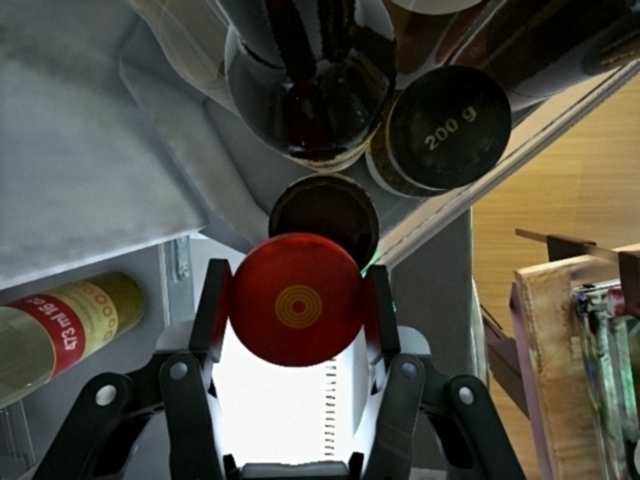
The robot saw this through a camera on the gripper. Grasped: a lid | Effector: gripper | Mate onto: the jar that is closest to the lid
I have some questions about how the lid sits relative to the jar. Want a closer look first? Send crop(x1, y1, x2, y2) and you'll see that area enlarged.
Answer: crop(170, 130, 450, 410)
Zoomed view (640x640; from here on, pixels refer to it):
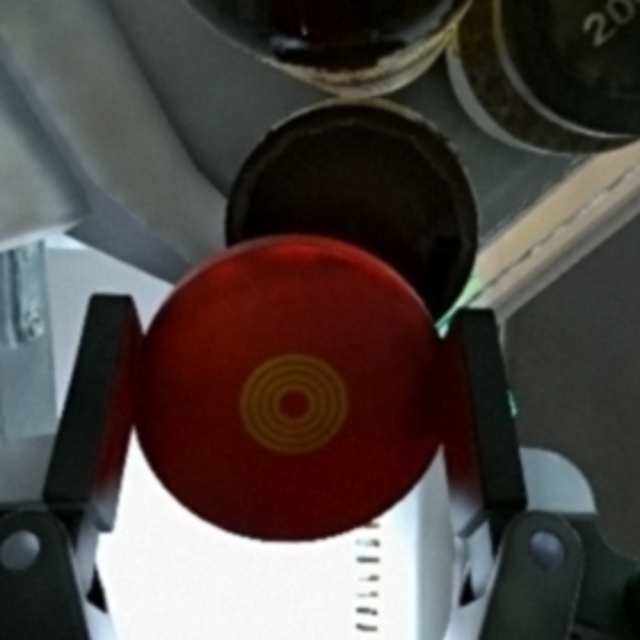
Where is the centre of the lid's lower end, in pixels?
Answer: [293, 381]
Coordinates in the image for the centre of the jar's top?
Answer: [347, 238]
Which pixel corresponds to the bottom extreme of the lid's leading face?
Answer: [295, 516]
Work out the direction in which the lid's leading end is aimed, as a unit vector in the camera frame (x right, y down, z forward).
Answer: [-0.08, -0.21, 0.97]
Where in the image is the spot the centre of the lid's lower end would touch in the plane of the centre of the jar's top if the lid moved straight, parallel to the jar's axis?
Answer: [309, 347]
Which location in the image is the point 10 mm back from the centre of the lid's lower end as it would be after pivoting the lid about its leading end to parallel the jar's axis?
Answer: [285, 400]
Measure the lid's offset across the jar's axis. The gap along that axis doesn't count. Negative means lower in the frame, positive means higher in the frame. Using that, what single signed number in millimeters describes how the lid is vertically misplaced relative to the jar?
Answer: -27.3 mm
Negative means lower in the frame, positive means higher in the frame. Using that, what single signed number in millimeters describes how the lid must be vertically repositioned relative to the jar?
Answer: +27.3 mm
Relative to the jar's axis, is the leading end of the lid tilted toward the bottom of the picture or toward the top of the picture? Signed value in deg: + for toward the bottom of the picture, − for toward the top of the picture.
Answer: -3
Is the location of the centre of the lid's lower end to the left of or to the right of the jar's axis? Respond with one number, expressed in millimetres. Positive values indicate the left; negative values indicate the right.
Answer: 9.3
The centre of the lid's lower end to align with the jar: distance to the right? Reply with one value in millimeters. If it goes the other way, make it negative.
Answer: 9.3
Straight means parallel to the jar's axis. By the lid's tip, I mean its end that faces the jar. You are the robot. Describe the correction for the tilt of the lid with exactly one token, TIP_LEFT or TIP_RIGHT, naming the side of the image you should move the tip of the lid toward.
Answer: TIP_RIGHT
